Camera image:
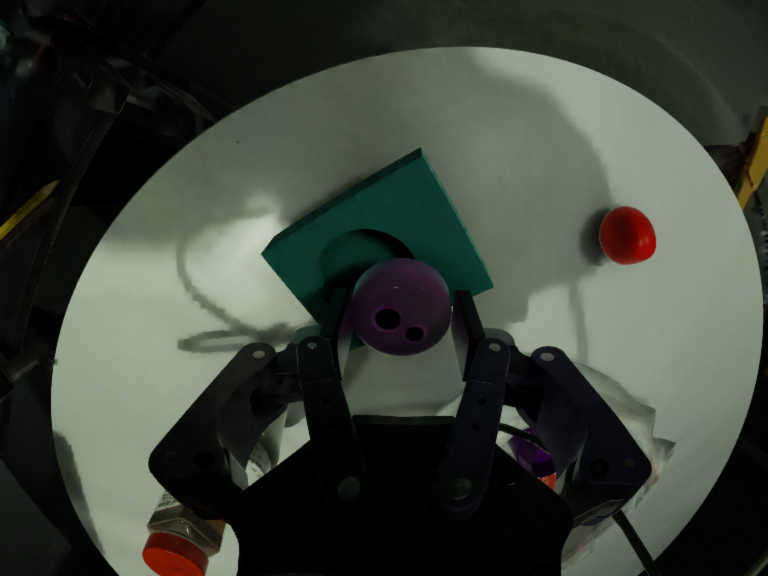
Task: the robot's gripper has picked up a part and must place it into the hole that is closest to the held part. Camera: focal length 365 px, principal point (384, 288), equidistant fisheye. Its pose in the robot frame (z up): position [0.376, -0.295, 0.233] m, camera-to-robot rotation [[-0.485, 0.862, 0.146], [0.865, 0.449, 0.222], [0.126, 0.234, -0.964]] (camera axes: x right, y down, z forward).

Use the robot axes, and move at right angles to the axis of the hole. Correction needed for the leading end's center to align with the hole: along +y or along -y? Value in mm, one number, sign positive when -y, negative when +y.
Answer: 18
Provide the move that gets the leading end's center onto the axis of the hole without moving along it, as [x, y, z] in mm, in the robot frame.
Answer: [3.0, -17.6, -1.2]
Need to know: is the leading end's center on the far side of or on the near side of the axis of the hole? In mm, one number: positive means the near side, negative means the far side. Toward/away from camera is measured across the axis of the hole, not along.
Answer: -4
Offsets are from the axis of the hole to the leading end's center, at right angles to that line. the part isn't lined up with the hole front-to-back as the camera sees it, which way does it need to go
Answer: forward, toward the camera
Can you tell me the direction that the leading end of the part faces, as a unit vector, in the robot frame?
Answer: [-0.34, 0.00, -0.94]
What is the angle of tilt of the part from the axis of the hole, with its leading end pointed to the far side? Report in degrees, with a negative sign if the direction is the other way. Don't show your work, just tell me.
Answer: 1
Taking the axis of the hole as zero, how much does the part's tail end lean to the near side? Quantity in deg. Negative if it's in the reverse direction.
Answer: 1
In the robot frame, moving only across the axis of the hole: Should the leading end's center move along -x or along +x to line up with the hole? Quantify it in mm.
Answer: +x, 3 mm
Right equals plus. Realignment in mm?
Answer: -17 mm
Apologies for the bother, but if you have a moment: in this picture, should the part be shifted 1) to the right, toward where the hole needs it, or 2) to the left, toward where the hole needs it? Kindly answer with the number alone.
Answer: 2
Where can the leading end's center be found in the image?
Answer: (400, 300)
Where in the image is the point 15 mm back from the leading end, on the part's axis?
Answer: (400, 319)
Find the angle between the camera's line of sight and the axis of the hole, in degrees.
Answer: 31°
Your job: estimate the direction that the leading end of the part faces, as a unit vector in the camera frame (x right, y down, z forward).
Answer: [0.05, -0.52, 0.85]
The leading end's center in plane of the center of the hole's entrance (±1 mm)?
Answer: no
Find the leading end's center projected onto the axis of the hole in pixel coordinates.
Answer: (364, 288)
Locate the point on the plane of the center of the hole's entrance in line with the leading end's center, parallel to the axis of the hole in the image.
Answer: (401, 290)
